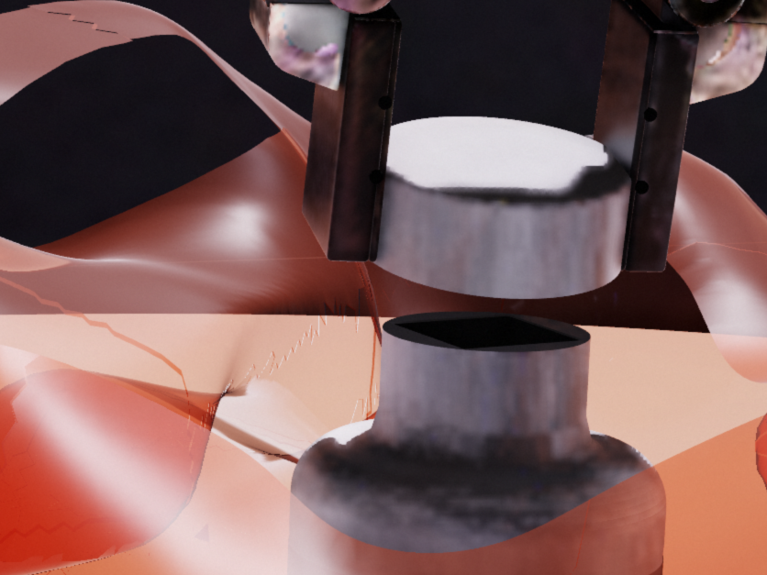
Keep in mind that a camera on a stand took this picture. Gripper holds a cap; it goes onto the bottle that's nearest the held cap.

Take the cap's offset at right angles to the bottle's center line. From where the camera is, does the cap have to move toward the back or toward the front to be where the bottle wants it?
front
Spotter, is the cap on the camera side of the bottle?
No
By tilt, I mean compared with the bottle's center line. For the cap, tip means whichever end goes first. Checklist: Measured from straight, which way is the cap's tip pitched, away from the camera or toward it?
The tip is pitched 10.0° away from the camera.
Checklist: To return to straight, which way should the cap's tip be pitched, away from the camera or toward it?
The tip should be pitched 10.0° toward the camera.
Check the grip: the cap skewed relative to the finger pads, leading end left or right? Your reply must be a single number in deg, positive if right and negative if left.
+0.5
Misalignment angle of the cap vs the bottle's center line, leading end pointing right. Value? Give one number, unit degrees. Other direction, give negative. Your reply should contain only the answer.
-3.4
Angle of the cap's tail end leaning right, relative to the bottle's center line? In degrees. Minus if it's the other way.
+3.4
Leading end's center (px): [489, 250]
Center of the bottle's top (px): [486, 330]
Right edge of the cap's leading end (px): [621, 263]
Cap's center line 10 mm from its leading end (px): [496, 186]
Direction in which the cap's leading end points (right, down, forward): [-0.08, 0.93, 0.37]
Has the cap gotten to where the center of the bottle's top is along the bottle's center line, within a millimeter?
No
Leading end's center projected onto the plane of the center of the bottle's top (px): [485, 328]
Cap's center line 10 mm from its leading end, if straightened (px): [492, 183]
